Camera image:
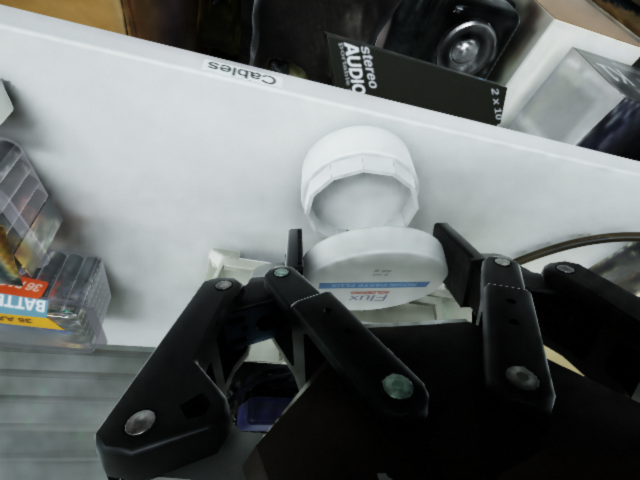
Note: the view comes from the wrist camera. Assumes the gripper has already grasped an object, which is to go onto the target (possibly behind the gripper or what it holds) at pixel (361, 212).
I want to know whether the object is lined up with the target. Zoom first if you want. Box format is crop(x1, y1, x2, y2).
crop(250, 60, 500, 310)
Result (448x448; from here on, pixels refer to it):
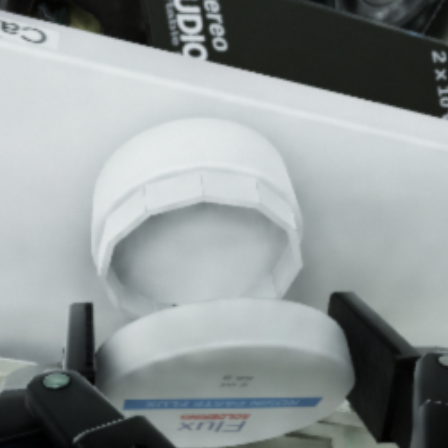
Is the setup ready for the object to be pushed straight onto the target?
Not yet. Swing the object's tail end 7 degrees to the near side, pivoting on its leading end. Then slide it straight on.
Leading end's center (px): [215, 361]
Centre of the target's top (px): [200, 272]
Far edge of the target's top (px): [208, 330]
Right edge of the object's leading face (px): [343, 344]
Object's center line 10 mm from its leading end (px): [220, 397]
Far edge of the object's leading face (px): [221, 407]
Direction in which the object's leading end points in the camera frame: [-0.06, -0.86, 0.50]
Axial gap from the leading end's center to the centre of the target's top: 29 mm
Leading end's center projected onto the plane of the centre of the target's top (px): [202, 273]
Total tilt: 7 degrees
